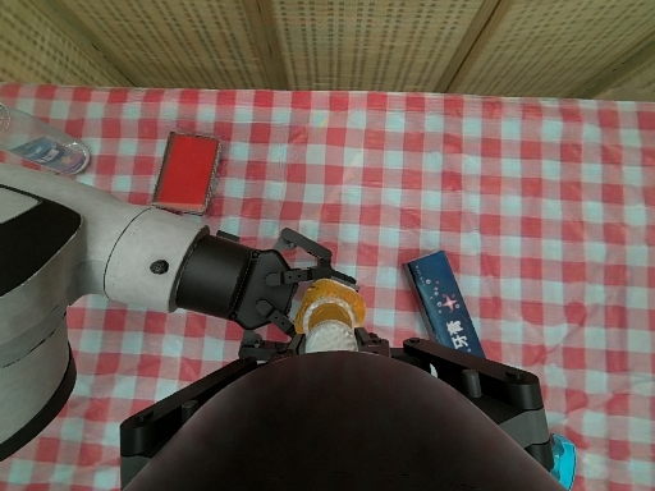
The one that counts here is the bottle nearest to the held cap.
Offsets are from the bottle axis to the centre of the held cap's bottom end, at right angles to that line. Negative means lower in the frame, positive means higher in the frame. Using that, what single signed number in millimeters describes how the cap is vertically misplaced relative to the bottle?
-11 mm
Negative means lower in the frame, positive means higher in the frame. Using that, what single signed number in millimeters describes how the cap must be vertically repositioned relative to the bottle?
+11 mm
